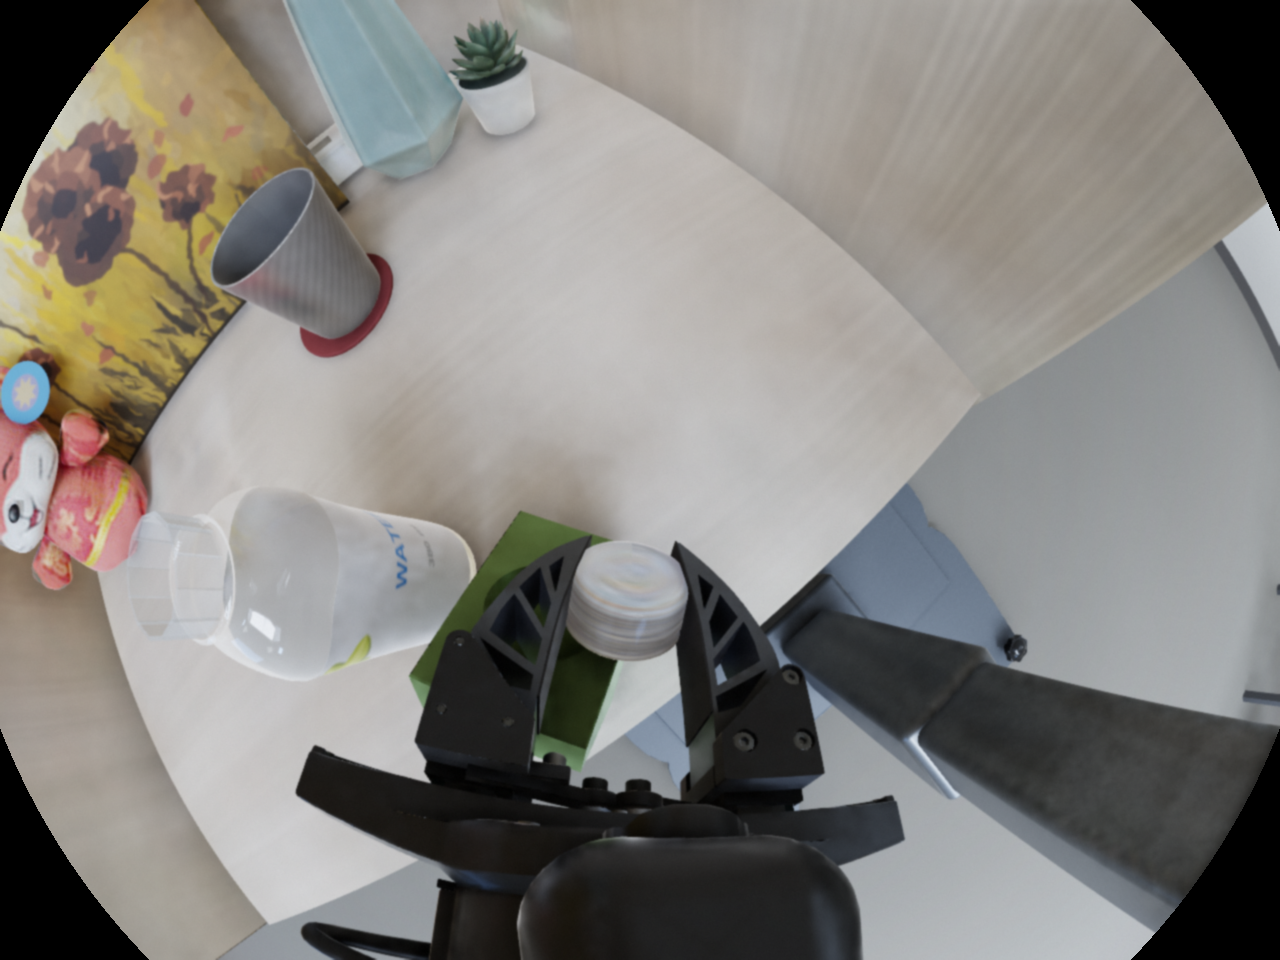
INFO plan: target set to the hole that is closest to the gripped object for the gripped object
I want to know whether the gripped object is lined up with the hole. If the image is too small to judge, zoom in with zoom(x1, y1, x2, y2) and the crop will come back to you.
zoom(410, 390, 840, 820)
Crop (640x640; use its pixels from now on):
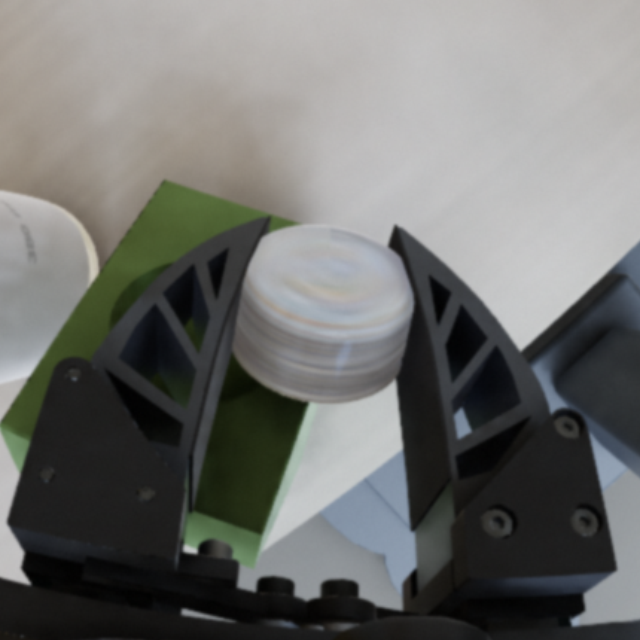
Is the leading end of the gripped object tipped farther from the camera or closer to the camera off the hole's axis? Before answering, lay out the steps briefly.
If it were straight, the gripped object would be seen about 37° from end-on
It's seen about 49° from end-on
Its tail end leans 49 - 37 = 12° farther from the camera, so its leading end points closer to the camera
Answer: Closer
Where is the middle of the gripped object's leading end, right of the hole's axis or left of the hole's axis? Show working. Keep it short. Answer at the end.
Leading end at [317, 341], hole at [198, 327]
Gap along the axis ≈ 10.9 mm
Pushed straight in, it lands at [310, 366]
Its miss has a component of 117.1 px right
Scale that way ≈ 4.08 px/mm
Offset = 117.1 / 4.08 = 28.7 mm
Answer: Right
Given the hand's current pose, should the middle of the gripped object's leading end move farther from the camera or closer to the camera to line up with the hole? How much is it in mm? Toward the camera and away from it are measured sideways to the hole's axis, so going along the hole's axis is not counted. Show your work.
Leading end at [317, 341], hole at [198, 327]
Gap along the axis ≈ 10.9 mm
Pushed straight in, it lands at [310, 366]
Its miss has a component of 22.5 px closer to the camera
Scale that way ≈ 3.28 px/mm
Offset = 22.5 / 3.28 = 6.9 mm
Answer: Farther, 6.9 mm
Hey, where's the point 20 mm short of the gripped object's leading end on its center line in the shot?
[330, 273]
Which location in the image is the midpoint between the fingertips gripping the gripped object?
[327, 239]
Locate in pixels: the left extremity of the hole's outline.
[111, 311]
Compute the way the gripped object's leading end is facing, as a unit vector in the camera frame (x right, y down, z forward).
[-0.17, 0.90, 0.41]
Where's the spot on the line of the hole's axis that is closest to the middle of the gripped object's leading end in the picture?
[199, 299]
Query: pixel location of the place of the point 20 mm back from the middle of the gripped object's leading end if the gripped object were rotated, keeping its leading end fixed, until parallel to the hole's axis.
[331, 286]
